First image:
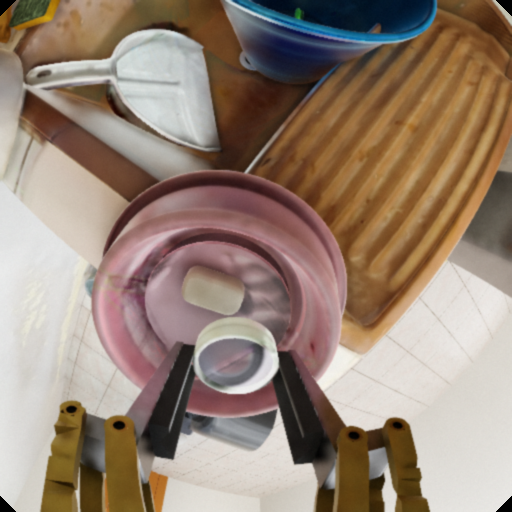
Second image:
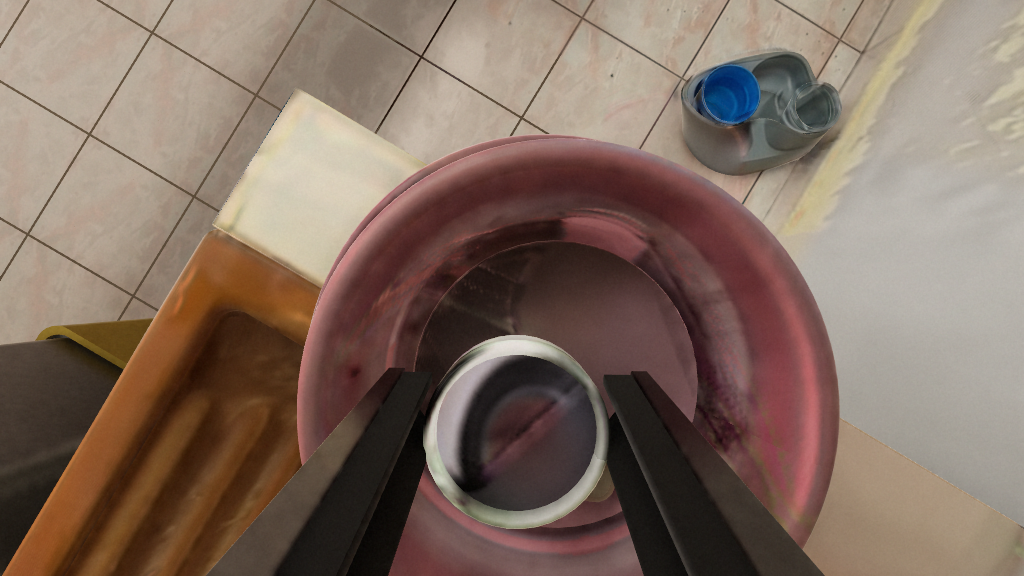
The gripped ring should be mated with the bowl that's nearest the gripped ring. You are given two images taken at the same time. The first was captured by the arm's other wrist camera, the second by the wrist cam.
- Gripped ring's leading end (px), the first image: (236, 349)
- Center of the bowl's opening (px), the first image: (209, 347)
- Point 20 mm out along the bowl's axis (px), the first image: (204, 370)
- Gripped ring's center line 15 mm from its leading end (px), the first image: (235, 366)
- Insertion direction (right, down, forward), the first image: [-0.02, -0.32, 0.95]
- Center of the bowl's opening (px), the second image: (571, 405)
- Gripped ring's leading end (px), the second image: (516, 415)
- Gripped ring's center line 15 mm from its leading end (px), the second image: (516, 435)
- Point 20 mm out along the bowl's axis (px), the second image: (585, 428)
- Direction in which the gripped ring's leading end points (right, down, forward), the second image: [0.00, -0.02, 1.00]
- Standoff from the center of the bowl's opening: 1.7 mm
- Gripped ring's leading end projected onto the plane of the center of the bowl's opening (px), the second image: (515, 413)
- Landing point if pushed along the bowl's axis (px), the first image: (236, 347)
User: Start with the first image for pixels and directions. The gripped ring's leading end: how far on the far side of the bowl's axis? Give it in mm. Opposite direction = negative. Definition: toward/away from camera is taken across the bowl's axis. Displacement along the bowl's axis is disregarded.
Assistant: -3.8
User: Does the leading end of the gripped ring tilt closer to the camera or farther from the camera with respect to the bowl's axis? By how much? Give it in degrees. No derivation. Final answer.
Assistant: Farther, 1°
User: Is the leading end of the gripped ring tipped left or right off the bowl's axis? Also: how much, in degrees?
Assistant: Left, 1°
